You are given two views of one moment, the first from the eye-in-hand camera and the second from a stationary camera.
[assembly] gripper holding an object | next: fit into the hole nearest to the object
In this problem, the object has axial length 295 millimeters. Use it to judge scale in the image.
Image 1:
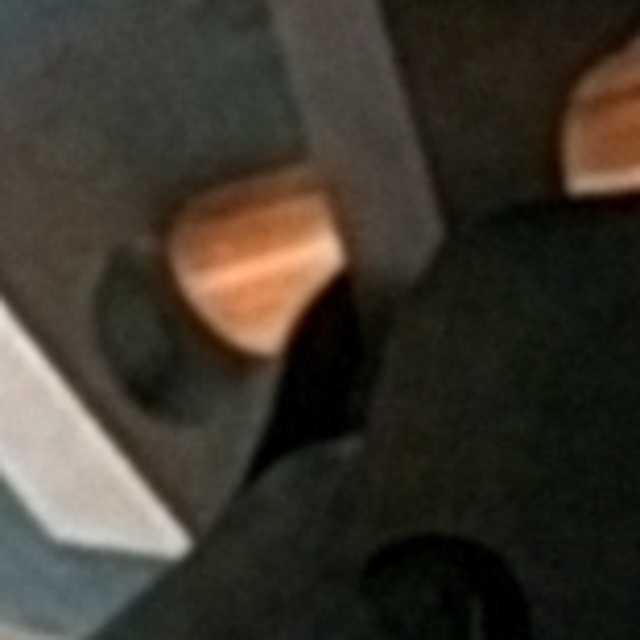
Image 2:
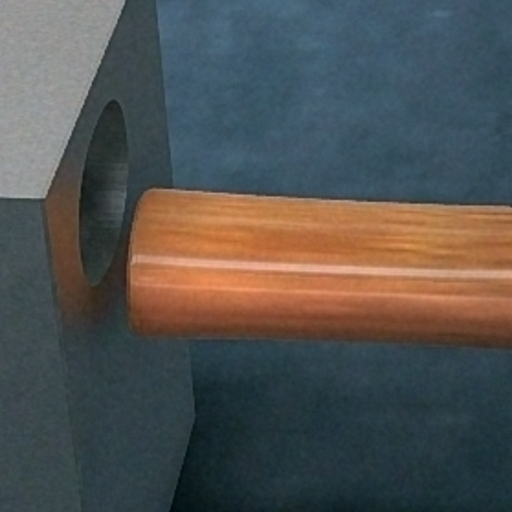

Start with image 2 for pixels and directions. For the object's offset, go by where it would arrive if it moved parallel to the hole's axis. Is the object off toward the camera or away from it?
away

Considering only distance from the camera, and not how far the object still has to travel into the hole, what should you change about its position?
Move it closer to the camera

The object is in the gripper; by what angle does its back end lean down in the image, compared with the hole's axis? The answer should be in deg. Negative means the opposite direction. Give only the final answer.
-1

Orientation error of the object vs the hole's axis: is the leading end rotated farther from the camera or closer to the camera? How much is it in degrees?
Closer, 5°

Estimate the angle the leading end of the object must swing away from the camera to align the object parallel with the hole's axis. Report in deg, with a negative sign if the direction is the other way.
5

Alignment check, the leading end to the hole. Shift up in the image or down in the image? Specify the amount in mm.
Up, 10.8 mm

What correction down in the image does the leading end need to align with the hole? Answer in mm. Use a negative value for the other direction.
-10.8
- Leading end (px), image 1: [234, 274]
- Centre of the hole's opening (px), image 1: [169, 333]
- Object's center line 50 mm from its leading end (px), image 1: [415, 217]
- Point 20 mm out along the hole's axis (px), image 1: [236, 329]
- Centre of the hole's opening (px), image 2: [104, 192]
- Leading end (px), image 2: [135, 262]
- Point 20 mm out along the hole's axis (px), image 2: [232, 197]
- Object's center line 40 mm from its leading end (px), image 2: [393, 271]
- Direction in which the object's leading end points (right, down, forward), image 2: [-0.98, -0.03, 0.21]
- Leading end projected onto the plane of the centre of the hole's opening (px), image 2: [113, 261]
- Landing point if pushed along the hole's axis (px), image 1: [222, 275]
